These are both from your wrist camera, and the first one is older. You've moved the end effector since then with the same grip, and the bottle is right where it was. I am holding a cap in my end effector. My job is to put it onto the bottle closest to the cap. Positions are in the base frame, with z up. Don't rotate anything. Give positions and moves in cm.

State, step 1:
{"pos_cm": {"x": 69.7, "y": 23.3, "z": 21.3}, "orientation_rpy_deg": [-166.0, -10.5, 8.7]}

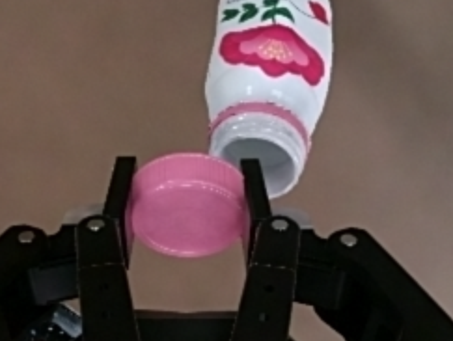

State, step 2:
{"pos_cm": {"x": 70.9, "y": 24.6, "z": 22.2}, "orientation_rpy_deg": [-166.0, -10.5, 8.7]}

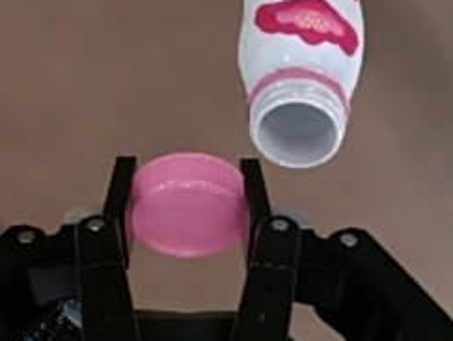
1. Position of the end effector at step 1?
{"x": 69.7, "y": 23.3, "z": 21.3}
